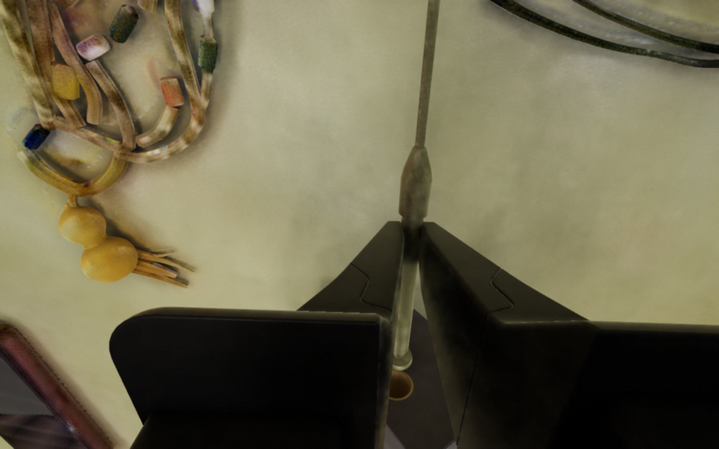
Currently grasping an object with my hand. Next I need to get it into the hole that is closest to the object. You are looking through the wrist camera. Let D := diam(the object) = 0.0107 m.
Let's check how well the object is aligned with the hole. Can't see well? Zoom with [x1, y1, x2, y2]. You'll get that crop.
[340, 240, 490, 390]
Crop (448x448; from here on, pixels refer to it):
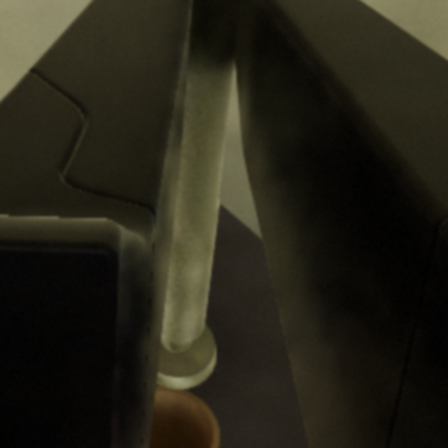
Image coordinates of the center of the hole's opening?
[167, 430]
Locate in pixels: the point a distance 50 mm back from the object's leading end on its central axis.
[202, 76]
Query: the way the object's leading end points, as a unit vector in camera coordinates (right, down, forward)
[0.00, 0.82, 0.57]
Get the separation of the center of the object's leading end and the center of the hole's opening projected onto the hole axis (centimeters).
1.2 cm
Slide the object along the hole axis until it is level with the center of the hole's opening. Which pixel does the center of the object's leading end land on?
[169, 421]
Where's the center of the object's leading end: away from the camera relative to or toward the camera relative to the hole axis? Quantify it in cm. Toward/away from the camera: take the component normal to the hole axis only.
away, 0.2 cm
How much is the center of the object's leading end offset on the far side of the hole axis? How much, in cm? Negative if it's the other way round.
0.2
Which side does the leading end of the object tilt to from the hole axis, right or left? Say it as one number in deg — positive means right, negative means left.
0
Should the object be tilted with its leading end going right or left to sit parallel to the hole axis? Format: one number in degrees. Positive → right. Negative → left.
0
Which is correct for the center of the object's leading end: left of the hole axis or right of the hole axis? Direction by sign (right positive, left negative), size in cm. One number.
0.0
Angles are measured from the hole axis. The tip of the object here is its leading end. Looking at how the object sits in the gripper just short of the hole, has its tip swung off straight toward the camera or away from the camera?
Its tip has swung 5° away from the camera.
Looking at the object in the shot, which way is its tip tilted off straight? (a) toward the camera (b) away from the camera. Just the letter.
b
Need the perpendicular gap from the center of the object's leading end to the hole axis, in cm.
0.2 cm
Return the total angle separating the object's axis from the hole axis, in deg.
5°
